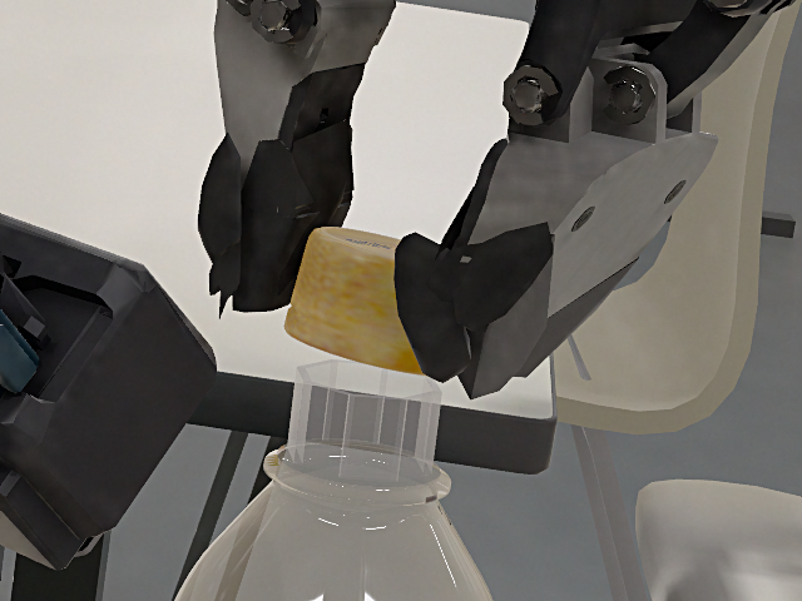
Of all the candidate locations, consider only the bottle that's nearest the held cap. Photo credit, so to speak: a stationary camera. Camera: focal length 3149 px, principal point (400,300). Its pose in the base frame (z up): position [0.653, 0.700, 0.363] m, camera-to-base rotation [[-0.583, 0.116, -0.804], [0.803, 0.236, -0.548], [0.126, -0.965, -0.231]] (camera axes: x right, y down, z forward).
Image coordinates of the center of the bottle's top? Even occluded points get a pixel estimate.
(368,378)
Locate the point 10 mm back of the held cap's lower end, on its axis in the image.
(386,291)
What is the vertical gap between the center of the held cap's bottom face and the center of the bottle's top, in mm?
3.2 mm
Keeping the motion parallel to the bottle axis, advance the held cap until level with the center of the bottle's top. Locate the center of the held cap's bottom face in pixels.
(368,370)
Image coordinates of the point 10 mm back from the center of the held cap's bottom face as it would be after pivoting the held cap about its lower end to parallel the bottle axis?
(378,291)
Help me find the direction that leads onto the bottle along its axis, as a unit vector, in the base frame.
[0.00, 0.00, -1.00]
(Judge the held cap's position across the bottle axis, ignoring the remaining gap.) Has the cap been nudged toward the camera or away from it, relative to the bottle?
Away from it
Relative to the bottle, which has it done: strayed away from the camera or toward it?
away
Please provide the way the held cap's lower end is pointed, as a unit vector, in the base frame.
[0.15, -0.05, -0.99]
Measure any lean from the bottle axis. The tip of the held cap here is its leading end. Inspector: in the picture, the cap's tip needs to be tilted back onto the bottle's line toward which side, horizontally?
Right
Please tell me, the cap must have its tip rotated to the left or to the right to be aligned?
To the right.
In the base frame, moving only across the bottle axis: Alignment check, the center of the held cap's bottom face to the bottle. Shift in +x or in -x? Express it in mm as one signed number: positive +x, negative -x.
4.1
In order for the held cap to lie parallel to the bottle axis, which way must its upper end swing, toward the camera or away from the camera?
toward
